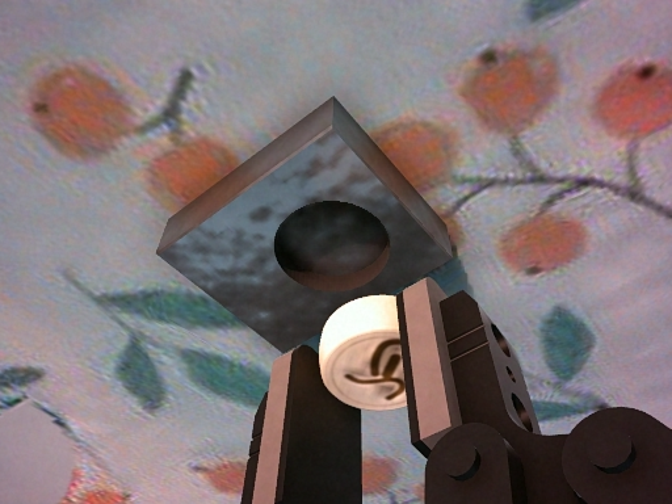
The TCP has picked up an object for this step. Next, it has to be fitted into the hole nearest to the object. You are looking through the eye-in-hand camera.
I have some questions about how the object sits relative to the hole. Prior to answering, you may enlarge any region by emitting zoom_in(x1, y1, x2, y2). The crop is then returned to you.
zoom_in(200, 130, 550, 480)
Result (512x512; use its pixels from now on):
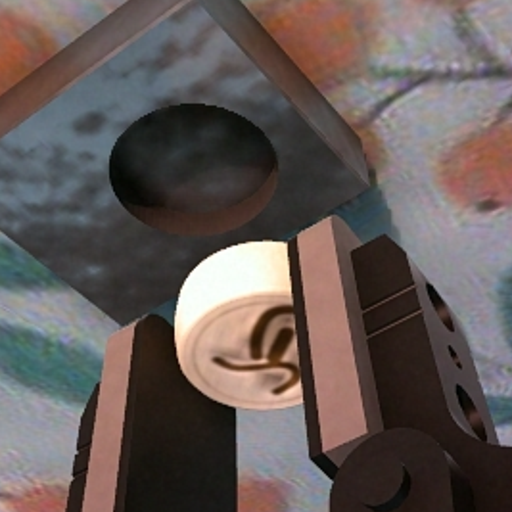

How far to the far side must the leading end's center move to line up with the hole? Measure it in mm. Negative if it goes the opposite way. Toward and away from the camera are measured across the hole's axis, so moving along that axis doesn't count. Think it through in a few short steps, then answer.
Leading end at (262, 302), hole at (193, 173)
Gap along the axis ≈ 24.9 mm
Pushed straight in, it lands at (257, 192)
Its miss has a component of 18.6 px to the far side
Scale that way ≈ 4.69 px/mm
Offset = 18.6 / 4.69 = 4.0 mm
Answer: -4.0

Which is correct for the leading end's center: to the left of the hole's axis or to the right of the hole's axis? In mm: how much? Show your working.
Leading end at (262, 302), hole at (193, 173)
Gap along the axis ≈ 24.9 mm
Pushed straight in, it lands at (257, 192)
Its miss has a component of 63.4 px right
Scale that way ≈ 6.09 px/mm
Offset = 63.4 / 6.09 = 10.4 mm
Answer: 10.4 mm right

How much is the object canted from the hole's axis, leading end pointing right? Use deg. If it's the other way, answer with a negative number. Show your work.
Leading end at (262, 302)
10 mm back along its center line: (266, 354)
If it were straight, that would be at (265, 356)
The difference has a component of 1.2 px right
At about 7.36 px/mm, that's 1.2 / 7.36 = 0.2 mm
Its tail end leans asin(0.2 / 10) = 1° that way, so its leading end points left
Answer: -1

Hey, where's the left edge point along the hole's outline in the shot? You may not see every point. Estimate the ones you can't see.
(108, 174)

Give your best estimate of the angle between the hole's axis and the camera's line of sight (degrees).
39

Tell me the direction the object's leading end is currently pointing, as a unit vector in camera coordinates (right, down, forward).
[0.00, -0.60, 0.80]

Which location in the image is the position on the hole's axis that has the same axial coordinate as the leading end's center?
(189, 283)
